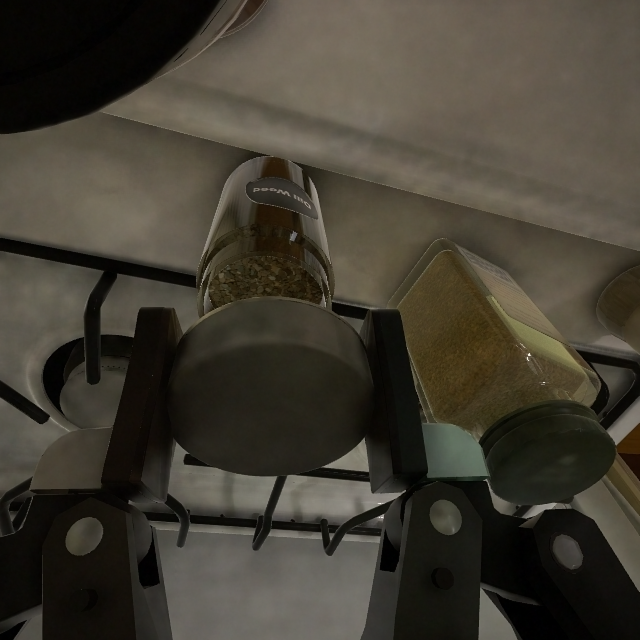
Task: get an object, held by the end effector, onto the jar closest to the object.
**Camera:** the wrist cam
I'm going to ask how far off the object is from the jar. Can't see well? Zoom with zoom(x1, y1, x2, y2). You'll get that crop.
zoom(60, 160, 420, 520)
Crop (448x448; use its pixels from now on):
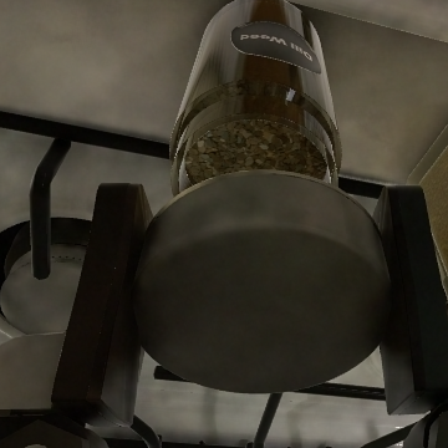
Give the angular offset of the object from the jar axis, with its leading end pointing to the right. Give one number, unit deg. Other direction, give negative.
-1
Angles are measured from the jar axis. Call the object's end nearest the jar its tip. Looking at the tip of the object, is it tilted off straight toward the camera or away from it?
Toward
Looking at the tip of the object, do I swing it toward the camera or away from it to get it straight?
Away
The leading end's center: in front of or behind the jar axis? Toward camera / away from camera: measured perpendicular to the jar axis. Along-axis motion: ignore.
in front
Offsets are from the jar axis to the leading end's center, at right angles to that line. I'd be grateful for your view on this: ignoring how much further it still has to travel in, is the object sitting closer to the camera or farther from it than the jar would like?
closer
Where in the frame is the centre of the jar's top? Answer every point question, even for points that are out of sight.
(255, 188)
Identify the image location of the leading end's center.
(265, 265)
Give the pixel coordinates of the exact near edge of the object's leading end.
(269, 167)
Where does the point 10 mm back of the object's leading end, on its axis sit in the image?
(264, 307)
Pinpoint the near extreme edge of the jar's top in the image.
(257, 112)
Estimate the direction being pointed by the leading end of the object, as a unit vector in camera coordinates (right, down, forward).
[-0.08, -0.62, 0.78]
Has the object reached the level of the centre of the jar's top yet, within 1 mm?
no
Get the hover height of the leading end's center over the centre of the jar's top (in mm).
29.2
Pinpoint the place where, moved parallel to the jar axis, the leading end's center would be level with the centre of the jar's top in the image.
(266, 179)
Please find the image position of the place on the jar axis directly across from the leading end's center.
(251, 275)
